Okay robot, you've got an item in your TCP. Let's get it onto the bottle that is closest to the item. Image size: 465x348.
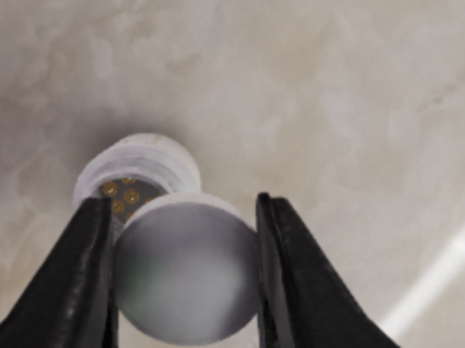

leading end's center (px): (188, 260)
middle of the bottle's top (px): (128, 222)
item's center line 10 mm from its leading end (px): (188, 273)
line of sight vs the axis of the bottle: 16°
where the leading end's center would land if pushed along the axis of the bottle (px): (189, 233)
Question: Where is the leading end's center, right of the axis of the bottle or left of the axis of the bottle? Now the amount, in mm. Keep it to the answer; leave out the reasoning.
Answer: 14 mm right
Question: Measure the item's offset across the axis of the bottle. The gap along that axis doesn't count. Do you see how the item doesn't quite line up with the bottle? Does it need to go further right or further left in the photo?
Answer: It needs to go further left.
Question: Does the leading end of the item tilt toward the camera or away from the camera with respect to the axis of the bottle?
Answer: away
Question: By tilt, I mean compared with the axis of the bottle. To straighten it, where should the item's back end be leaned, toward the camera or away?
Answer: It should be leaned away from the camera.
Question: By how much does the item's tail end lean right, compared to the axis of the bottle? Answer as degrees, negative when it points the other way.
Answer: 0
